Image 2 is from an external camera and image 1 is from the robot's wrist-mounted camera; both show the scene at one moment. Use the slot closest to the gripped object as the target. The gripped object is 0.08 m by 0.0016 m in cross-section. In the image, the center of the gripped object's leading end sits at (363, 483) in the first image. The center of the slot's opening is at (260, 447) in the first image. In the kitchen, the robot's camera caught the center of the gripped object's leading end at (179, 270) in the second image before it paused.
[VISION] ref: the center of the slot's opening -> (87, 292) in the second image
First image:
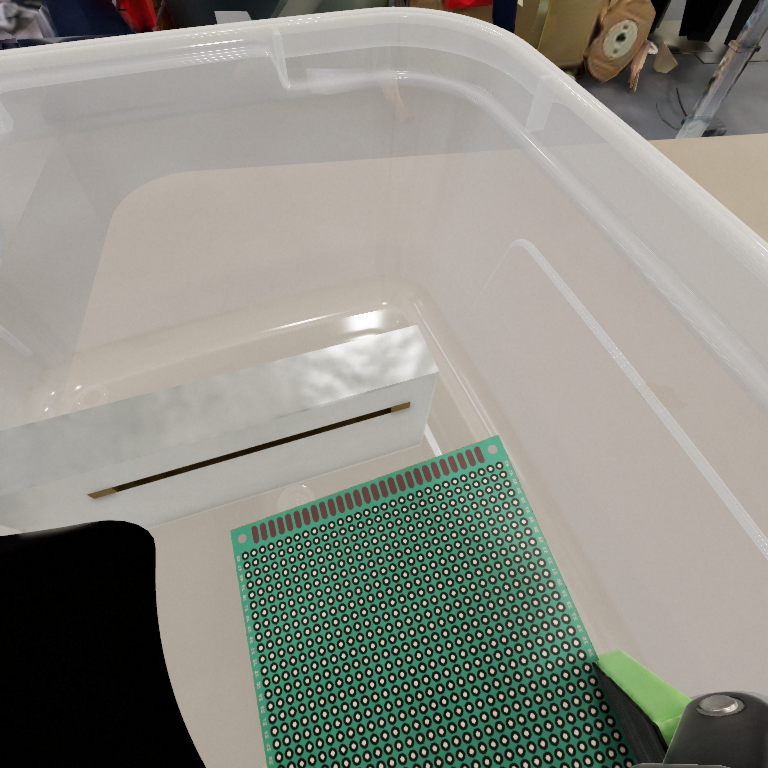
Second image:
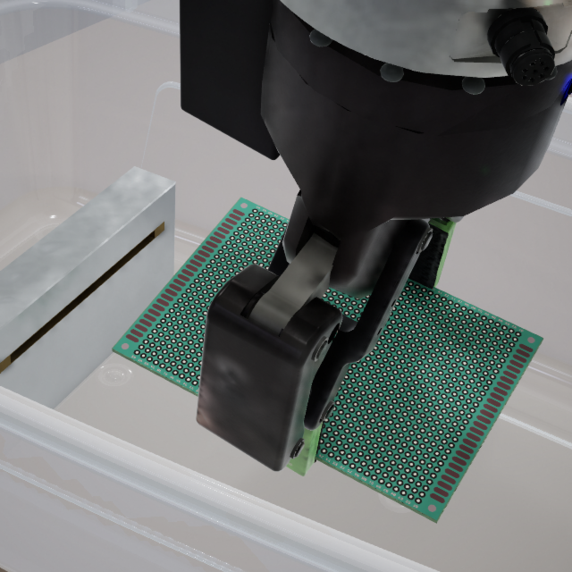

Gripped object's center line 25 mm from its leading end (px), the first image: (390, 576)
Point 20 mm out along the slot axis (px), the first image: (274, 512)
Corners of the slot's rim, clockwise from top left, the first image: (111, 487), (391, 407), (391, 412), (117, 491)
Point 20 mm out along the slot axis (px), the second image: (136, 312)
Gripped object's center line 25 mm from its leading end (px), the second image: (240, 300)
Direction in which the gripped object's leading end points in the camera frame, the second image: [-0.86, -0.42, 0.30]
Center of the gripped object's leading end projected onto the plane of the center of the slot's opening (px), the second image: (130, 250)
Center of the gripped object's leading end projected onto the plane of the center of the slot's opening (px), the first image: (343, 420)

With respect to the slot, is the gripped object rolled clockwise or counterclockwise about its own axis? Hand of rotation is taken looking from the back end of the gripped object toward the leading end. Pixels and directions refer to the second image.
Counterclockwise

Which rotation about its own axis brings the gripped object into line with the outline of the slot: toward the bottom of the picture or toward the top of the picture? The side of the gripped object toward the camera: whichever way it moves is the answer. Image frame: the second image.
Up

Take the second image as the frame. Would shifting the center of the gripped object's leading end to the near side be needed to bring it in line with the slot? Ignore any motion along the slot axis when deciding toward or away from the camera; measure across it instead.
Yes

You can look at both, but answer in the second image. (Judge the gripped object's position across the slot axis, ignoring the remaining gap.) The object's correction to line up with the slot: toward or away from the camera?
Toward

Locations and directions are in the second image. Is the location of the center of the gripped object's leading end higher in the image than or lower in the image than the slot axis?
Higher

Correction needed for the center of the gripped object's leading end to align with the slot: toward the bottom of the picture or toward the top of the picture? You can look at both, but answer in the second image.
Down

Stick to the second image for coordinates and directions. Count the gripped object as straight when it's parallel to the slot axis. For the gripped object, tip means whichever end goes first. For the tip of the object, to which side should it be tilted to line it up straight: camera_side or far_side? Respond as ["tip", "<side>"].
["tip", "far_side"]

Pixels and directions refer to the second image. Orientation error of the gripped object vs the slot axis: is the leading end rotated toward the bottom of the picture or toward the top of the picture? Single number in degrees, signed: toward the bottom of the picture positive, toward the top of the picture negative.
-4.0

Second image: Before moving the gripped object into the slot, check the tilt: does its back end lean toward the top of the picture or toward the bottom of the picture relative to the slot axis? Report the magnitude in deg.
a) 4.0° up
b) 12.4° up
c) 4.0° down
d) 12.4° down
c

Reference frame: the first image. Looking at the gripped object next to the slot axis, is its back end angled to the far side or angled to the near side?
Far side
